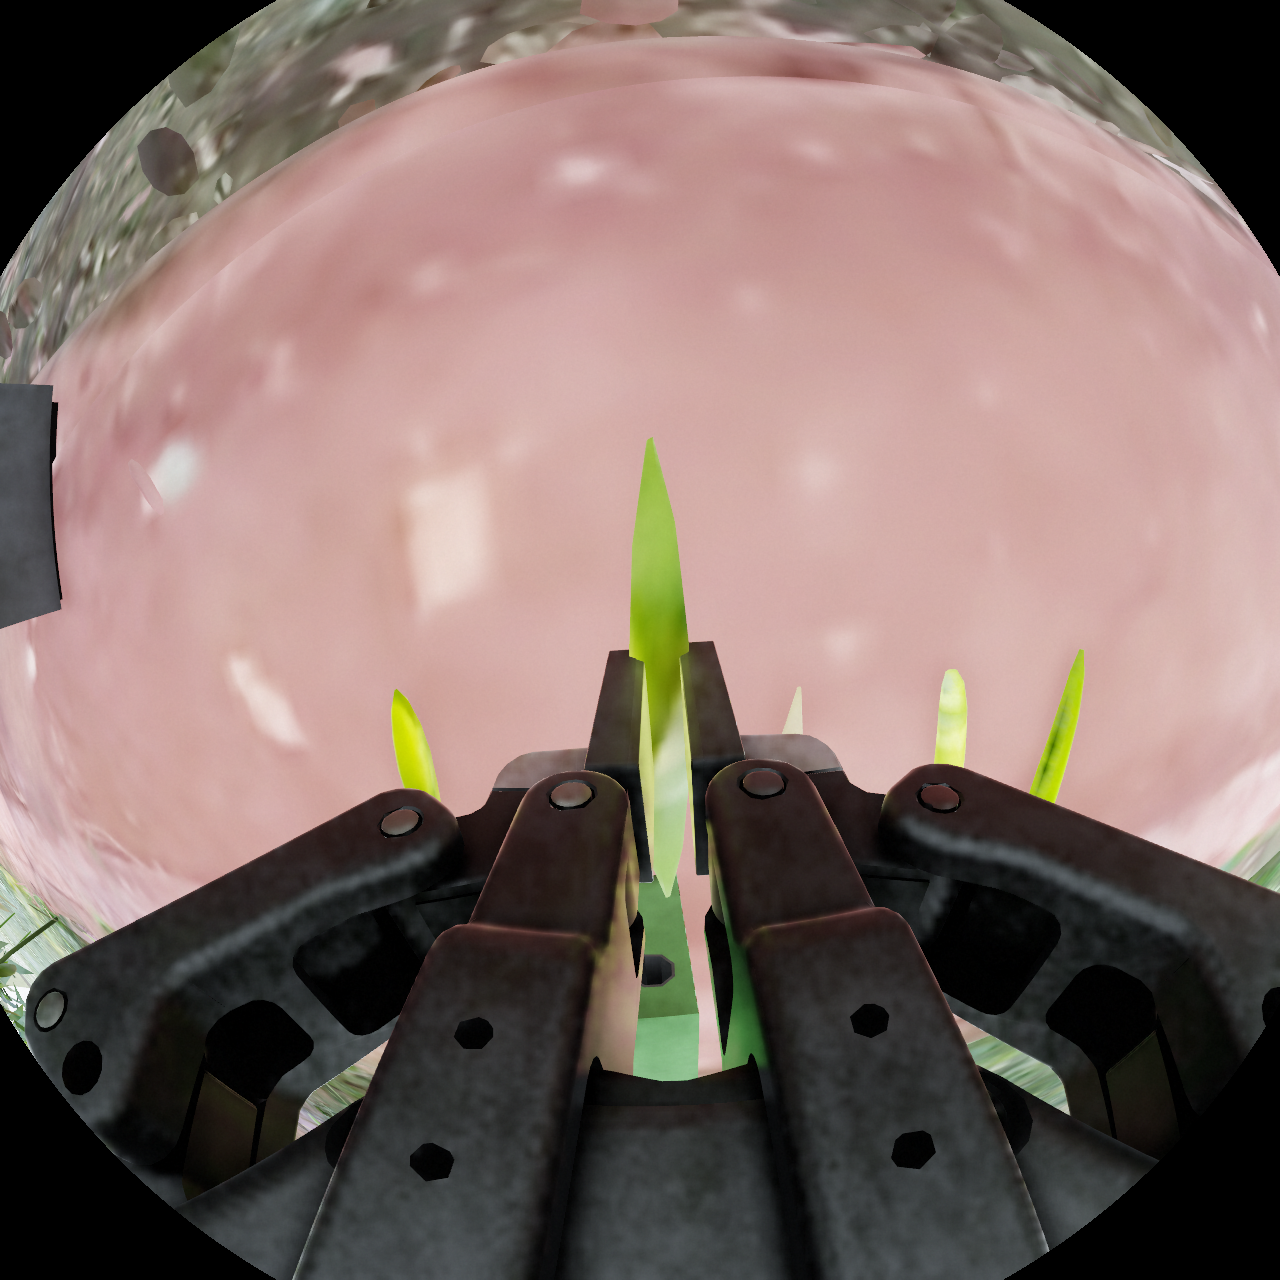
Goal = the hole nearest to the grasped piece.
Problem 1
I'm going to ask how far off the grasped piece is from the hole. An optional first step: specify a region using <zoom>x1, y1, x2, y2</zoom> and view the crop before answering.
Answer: <zoom>510, 730, 830, 1050</zoom>
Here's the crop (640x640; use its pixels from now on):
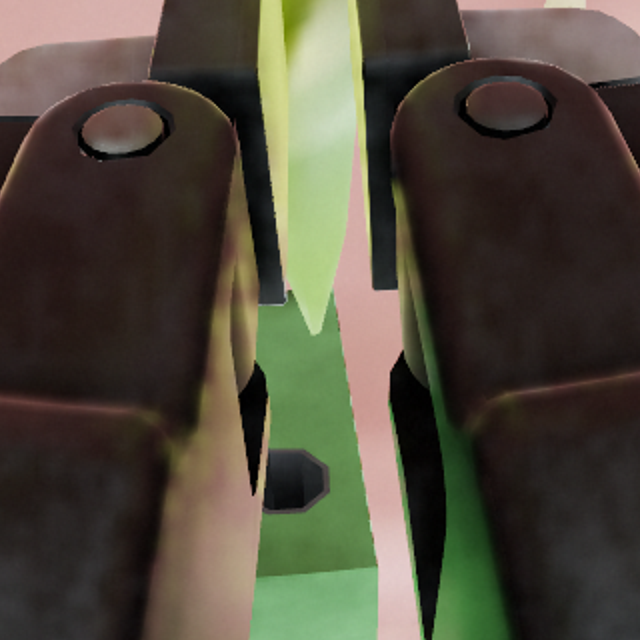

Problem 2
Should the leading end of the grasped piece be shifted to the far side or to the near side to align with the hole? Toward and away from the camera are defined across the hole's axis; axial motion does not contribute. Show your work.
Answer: Leading end at (315, 333), hole at (283, 480)
Gap along the axis ≈ 35.5 mm
Pushed straight in, it lands at (323, 509)
Its miss has a component of 31.4 px to the near side
Scale that way ≈ 5.35 px/mm
Offset = 31.4 / 5.35 = 5.9 mm
=> far side

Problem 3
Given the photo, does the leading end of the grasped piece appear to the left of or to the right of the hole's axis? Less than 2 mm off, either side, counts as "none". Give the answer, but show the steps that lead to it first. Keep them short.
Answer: Leading end at (315, 333), hole at (283, 480)
Gap along the axis ≈ 35.5 mm
Pushed straight in, it lands at (323, 509)
Its miss has a component of 38.1 px right
Scale that way ≈ 7.25 px/mm
Offset = 38.1 / 7.25 = 5.3 mm
=> right

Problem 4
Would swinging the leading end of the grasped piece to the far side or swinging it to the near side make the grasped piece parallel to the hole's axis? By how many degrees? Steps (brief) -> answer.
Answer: If it were straight, the grasped piece would be seen about 46° from end-on
It's seen about 45° from end-on
Its tail end leans 46 - 45 = 1° to the near side, so its leading end points to the far side
=> 1° to the near side

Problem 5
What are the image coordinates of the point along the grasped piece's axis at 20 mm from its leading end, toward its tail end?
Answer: (310, 202)

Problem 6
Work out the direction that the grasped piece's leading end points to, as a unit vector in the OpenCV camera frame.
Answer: [0.05, 0.96, 0.28]

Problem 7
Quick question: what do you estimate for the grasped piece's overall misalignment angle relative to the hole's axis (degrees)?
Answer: 2
